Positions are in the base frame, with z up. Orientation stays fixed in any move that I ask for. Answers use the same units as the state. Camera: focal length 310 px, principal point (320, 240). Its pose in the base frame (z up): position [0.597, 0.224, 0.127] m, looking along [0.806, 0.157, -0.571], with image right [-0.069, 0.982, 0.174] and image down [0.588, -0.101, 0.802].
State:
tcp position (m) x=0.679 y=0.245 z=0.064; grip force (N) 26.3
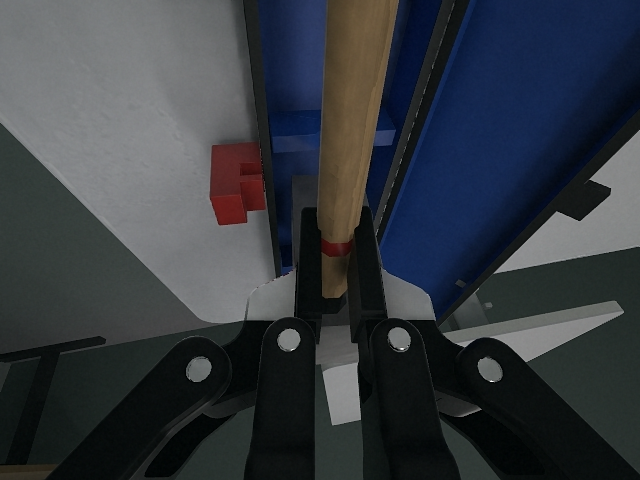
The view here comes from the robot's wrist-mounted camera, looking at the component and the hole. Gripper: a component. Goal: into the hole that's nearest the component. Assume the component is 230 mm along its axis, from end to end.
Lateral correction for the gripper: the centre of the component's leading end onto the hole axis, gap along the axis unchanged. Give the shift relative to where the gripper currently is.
x=0.000 y=0.000 z=0.000

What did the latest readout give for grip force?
26.3 N
